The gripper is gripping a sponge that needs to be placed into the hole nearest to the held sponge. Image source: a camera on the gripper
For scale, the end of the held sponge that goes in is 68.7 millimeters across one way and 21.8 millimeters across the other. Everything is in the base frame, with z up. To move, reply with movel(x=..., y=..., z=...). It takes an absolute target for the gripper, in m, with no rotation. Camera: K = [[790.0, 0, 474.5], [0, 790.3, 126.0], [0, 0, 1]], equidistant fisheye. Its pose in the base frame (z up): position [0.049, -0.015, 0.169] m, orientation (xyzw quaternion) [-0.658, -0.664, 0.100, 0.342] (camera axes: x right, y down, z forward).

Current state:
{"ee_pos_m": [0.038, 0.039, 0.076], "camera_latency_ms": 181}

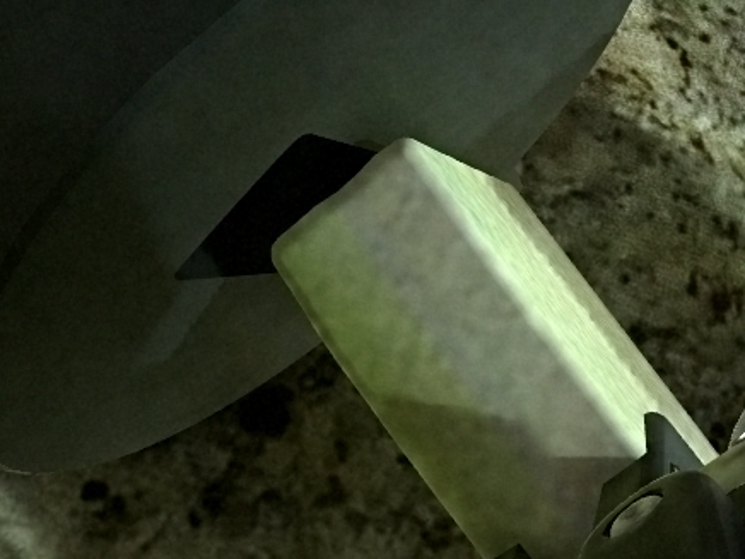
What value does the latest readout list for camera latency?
181 ms

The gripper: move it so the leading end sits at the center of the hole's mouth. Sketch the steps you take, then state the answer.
Now at [0.038, 0.039, 0.076]
Move by [0.005, -0.009, 0.003]
x: 0.038 + 0.005 = 0.043
y: 0.039 - 0.009 = 0.030
z: 0.076 + 0.003 = 0.079
Answer: movel(x=0.043, y=0.030, z=0.079)
